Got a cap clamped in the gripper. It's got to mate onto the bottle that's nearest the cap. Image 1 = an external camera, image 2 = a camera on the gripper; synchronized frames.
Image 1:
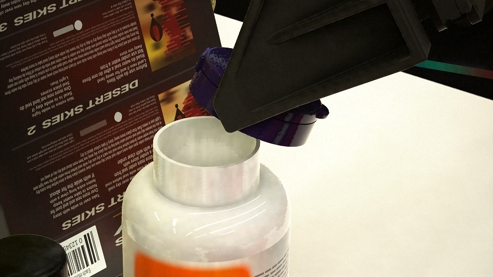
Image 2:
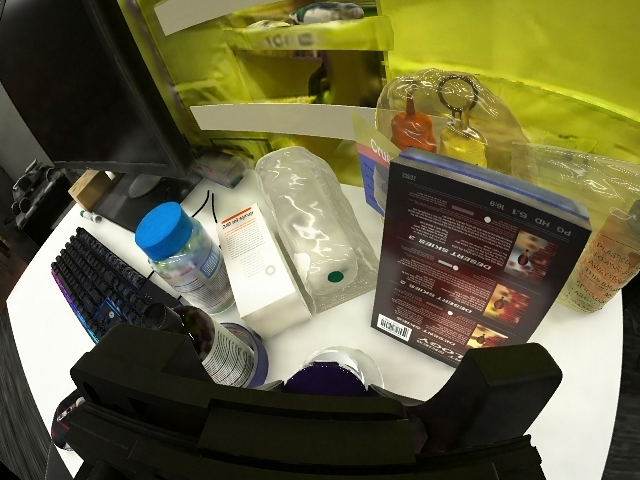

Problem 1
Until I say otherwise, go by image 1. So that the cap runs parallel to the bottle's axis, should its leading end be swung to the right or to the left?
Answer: Right
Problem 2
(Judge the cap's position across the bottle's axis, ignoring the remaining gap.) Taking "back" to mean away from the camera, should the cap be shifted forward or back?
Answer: back
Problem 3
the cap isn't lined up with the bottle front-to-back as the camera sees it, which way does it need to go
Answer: back, away from the camera
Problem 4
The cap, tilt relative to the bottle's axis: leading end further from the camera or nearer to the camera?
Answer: Nearer
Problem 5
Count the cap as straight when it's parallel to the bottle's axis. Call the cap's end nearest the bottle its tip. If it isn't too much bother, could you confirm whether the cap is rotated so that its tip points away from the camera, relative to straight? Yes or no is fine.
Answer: No
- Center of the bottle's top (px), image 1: (206, 141)
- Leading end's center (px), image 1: (248, 112)
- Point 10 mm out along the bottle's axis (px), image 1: (206, 117)
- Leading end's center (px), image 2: (324, 400)
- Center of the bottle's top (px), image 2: (329, 379)
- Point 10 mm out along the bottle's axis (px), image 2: (326, 376)
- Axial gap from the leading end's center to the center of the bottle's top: 13.8 mm
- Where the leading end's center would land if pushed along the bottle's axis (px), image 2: (329, 403)
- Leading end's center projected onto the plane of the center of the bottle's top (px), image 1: (247, 145)
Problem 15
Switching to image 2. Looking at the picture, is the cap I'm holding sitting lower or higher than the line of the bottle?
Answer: lower
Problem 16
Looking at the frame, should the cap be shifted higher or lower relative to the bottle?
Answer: Higher
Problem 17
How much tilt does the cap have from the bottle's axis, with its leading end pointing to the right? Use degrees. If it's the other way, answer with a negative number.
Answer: -10
